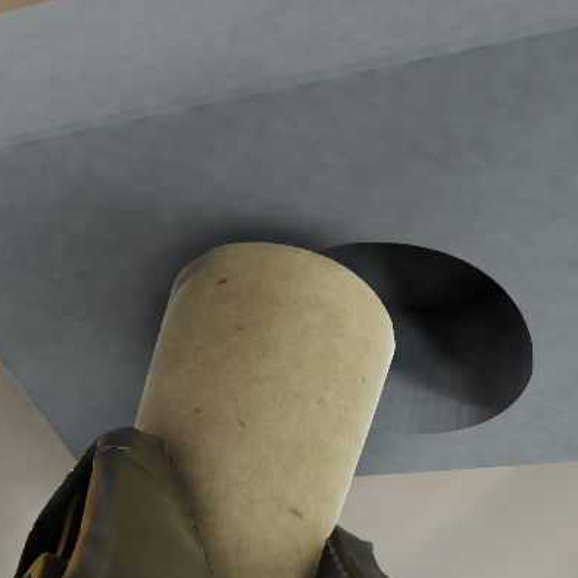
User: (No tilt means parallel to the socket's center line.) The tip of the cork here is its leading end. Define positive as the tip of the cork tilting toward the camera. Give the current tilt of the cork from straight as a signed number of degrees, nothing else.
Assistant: 4

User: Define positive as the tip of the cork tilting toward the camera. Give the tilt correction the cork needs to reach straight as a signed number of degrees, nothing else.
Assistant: -4

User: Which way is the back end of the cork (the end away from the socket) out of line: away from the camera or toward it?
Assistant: Away from the camera

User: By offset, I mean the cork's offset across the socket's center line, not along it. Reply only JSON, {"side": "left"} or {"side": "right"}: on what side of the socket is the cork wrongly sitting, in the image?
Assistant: {"side": "left"}

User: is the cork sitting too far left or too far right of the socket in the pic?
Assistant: too far left

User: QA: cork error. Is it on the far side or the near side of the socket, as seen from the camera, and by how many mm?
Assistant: Near side, 1.4 mm
